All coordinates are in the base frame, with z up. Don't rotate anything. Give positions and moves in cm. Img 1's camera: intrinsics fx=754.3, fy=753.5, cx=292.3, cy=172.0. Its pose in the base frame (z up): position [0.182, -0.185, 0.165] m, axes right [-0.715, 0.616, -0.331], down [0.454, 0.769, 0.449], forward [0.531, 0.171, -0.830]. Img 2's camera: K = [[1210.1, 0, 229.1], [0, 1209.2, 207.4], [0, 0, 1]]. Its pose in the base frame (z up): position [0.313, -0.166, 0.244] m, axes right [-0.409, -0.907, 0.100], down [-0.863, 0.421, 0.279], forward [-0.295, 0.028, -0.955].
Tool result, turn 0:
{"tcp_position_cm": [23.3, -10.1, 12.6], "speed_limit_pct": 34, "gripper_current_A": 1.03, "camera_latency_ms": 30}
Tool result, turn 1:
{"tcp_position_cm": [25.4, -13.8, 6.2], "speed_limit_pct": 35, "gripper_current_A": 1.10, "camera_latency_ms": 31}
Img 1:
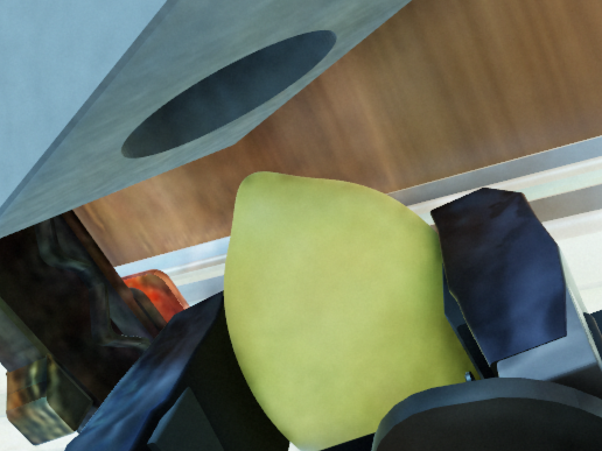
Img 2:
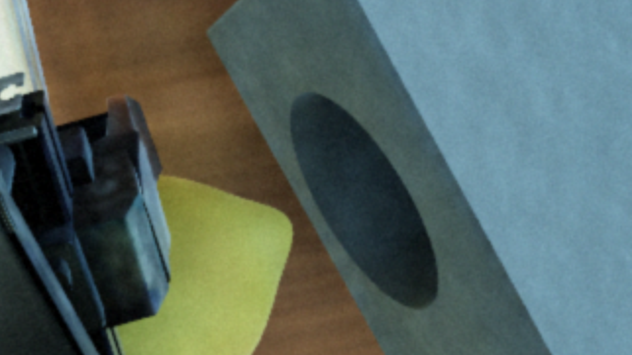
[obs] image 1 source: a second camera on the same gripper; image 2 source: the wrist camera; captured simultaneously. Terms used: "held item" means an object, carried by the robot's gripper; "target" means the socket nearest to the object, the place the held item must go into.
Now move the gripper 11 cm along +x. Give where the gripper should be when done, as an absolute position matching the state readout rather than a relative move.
[36.4, -13.8, 6.2]
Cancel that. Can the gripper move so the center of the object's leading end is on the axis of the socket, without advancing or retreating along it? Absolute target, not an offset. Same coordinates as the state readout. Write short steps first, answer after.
Now at [25.4, -13.8, 6.2]
Move by [-0.4, 0.0, -0.2]
x: 25.4 - 0.4 = 25.0
y: -13.8 + 0.0 = -13.8
z: 6.2 - 0.2 = 6.0
=> [25.0, -13.8, 6.0]
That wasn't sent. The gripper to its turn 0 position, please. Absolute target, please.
[23.3, -10.1, 12.6]
